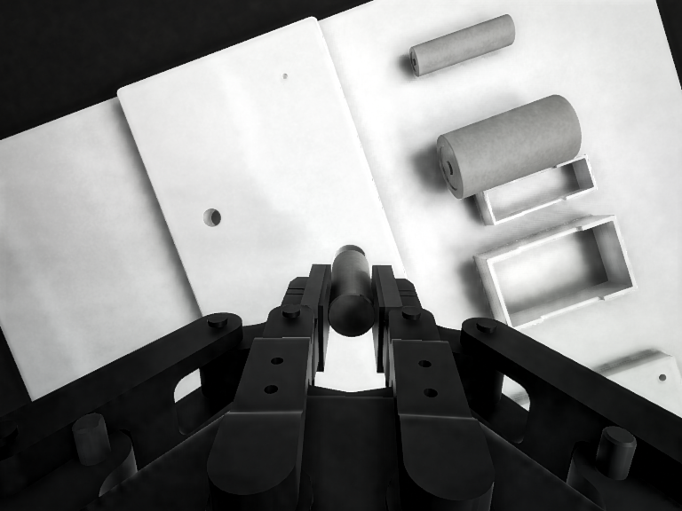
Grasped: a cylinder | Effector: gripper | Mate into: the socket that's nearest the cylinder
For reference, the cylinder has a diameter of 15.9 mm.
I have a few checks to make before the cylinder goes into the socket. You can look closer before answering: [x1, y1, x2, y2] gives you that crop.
[300, 220, 410, 330]
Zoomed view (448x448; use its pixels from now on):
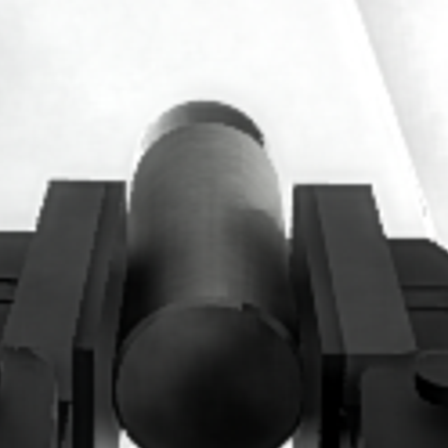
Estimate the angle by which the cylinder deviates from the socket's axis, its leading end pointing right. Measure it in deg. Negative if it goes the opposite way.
0
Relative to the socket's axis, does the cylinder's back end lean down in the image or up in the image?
down
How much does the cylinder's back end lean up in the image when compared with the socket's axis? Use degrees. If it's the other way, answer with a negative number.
-13
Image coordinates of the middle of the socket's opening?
(202, 168)
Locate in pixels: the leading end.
(205, 192)
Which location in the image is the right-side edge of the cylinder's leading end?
(279, 192)
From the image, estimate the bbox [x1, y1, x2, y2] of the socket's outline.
[135, 100, 270, 234]
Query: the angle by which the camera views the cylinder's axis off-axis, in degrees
19
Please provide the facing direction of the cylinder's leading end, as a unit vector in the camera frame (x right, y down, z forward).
[0.01, -0.30, 0.95]
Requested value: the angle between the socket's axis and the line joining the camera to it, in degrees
5
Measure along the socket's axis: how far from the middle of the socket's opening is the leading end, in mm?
Unclear when looking along the axis: roughly 17 to 40 mm. A look from the side would settle it.
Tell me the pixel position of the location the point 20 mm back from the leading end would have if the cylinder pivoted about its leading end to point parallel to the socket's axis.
(207, 214)
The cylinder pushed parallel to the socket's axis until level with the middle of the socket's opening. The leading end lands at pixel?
(202, 166)
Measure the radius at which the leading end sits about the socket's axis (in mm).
0
